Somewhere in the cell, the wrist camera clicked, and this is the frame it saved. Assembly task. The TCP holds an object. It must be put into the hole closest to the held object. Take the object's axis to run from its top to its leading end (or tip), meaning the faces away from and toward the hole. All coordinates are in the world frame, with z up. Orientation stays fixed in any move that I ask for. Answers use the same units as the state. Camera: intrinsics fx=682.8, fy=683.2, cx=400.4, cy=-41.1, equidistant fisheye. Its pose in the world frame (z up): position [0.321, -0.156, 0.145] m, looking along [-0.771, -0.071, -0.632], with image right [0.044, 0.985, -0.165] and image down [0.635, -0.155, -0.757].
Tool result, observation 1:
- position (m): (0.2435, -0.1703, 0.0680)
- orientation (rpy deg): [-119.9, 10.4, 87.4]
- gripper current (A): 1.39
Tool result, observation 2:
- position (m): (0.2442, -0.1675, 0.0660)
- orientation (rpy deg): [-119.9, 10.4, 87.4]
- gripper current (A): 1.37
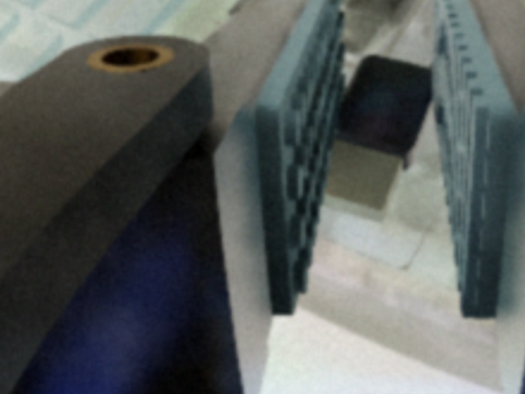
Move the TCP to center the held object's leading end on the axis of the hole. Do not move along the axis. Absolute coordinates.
(0.2425, -0.1655, 0.0660)
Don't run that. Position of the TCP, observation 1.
(0.2435, -0.1703, 0.0680)
